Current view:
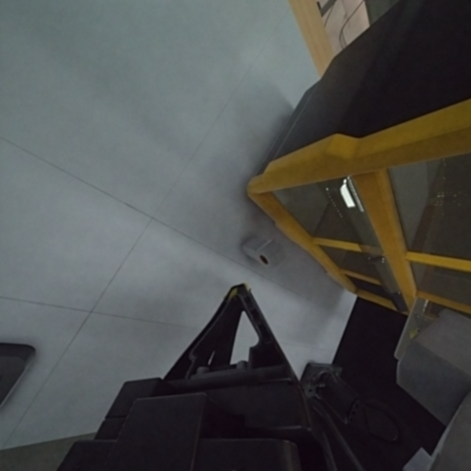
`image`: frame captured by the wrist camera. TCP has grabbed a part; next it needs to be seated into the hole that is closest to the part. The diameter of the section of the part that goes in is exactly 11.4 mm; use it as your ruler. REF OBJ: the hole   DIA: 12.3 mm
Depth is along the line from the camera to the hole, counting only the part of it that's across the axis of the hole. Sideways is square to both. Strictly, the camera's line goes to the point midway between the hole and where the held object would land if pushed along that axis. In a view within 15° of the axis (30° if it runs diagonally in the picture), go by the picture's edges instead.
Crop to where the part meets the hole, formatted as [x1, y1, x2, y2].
[220, 210, 320, 310]
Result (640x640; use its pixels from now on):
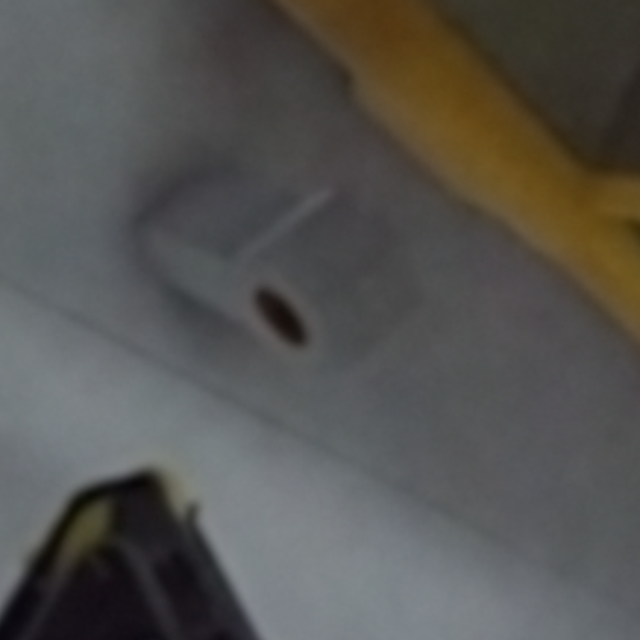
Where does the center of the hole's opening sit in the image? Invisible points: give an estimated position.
(280, 317)
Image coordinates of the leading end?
(177, 478)
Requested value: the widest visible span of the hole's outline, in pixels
76
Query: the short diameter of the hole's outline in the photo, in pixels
31
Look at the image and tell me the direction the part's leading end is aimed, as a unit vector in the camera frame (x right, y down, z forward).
[0.77, -0.54, 0.34]
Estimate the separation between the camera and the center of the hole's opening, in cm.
15.5 cm
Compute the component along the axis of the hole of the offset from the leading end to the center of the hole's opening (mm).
31.7
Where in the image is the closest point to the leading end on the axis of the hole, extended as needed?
(136, 437)
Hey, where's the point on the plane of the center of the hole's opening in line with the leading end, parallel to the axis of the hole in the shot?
(323, 350)
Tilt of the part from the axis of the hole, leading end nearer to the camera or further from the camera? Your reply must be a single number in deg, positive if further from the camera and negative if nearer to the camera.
-2
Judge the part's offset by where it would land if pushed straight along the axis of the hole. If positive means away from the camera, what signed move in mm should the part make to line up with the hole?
+4.3 mm
